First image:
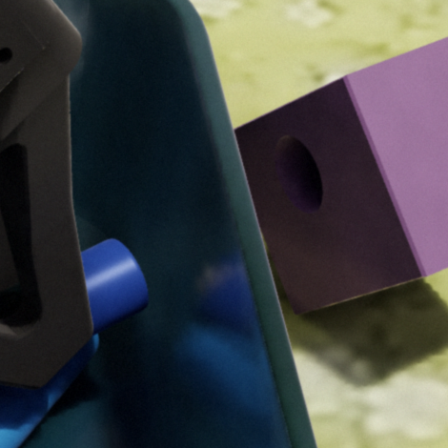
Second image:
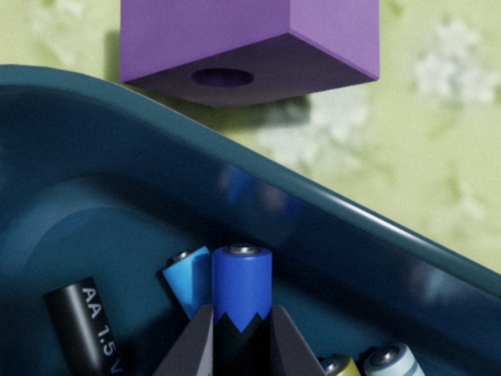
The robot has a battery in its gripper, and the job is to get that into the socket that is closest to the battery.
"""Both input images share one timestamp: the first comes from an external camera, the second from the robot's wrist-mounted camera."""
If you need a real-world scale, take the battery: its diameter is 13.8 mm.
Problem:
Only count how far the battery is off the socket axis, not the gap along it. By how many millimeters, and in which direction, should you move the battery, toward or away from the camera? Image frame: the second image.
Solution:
2.6 mm toward the camera
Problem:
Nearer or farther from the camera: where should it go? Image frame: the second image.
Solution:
nearer
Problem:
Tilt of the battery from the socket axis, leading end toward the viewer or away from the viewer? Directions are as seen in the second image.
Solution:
toward
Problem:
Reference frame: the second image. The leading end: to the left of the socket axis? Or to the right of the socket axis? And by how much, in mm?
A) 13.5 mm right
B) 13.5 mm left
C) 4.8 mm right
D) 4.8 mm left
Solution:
C
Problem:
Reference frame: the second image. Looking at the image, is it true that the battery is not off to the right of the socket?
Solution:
No
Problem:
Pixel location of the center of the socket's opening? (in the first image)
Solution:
[298, 174]
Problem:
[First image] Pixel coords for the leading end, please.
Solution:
[135, 269]
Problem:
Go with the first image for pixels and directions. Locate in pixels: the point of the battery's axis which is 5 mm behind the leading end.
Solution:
[111, 281]
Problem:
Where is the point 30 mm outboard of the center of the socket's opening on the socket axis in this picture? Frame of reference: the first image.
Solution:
[160, 228]
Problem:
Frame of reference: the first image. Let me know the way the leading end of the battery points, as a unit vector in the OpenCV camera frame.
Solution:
[0.83, -0.41, 0.39]
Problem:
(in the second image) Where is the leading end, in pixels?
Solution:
[242, 244]
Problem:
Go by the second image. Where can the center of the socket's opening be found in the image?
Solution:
[222, 78]
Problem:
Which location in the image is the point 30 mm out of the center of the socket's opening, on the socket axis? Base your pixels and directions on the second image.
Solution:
[221, 208]
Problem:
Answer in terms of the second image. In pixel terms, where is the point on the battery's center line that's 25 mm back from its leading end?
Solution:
[241, 349]
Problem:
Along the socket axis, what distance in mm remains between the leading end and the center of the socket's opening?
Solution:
38.4 mm
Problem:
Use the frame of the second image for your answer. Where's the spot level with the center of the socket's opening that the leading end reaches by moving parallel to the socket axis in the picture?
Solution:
[242, 81]
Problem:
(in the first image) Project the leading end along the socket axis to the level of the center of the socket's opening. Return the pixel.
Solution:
[313, 198]
